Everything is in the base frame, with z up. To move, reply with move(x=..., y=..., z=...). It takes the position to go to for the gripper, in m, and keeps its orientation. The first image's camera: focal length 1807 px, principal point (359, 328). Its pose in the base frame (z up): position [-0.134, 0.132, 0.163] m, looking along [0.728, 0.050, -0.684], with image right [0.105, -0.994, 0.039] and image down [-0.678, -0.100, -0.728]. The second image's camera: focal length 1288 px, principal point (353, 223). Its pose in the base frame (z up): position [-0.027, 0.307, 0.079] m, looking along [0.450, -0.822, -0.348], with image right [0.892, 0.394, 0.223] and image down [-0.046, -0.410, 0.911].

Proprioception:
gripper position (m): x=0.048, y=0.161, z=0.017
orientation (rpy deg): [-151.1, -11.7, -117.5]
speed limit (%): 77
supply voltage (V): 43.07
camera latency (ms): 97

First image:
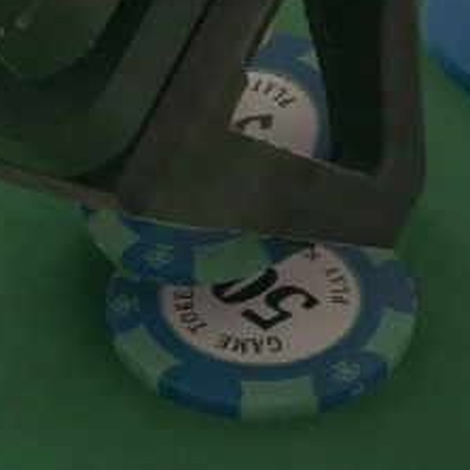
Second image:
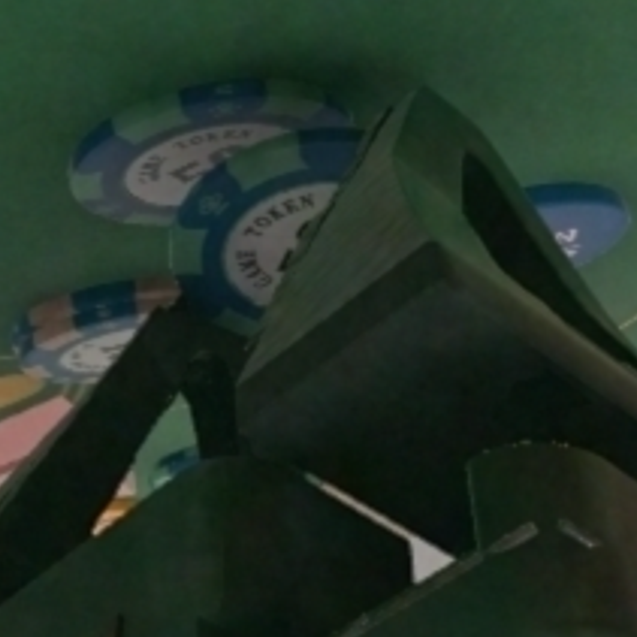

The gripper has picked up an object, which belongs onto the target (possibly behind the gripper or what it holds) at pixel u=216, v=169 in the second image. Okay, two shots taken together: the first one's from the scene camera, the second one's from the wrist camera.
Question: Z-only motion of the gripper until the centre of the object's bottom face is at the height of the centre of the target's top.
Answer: move(x=0.048, y=0.161, z=0.004)
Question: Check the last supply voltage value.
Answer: 43.07 V
